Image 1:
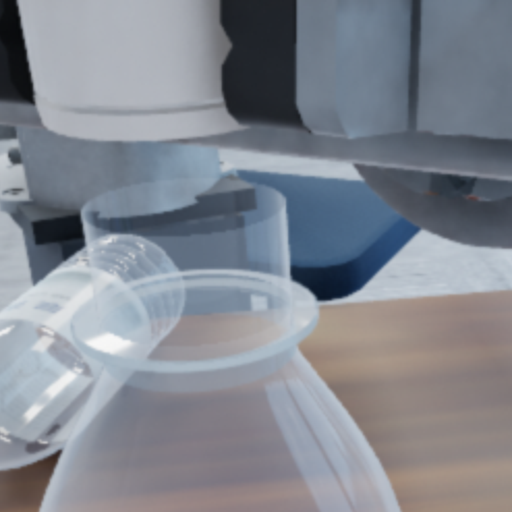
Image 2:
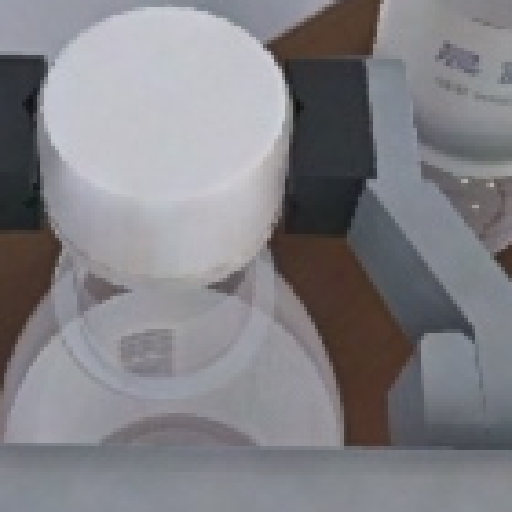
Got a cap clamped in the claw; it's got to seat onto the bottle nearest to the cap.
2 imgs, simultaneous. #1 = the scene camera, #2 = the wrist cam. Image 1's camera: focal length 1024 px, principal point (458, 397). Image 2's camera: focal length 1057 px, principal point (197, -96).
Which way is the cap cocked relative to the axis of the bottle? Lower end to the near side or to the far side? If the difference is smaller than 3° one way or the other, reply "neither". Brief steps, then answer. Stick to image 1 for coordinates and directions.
If it were straight, the cap would be seen about 79° from end-on
It's seen about 78° from end-on
Its rear end leans 79 - 78 = 1° to the near side, so its lower end points to the far side
Answer: neither
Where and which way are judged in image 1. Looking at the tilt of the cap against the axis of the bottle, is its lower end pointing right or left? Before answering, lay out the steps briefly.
Lower end at (171, 109)
10 mm back along its center line: (158, 26)
If it were straight, that would be at (161, 26)
The difference has a component of 3.0 px left
At about 8.51 px/mm, that's 3.0 / 8.51 = 0.4 mm
Its rear end leans asin(0.4 / 10) = 2° that way, so its lower end points right
Answer: right
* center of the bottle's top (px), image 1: (197, 306)
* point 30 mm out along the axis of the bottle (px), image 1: (172, 83)
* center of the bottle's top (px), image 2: (164, 283)
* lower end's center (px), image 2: (164, 182)
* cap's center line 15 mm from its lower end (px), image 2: (164, 111)
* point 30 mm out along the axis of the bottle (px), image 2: (159, 170)
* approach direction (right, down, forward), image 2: [0.00, 0.73, 0.69]
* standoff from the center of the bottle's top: 26.8 mm
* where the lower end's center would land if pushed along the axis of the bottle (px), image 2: (168, 282)
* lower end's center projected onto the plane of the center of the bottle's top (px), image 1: (194, 306)
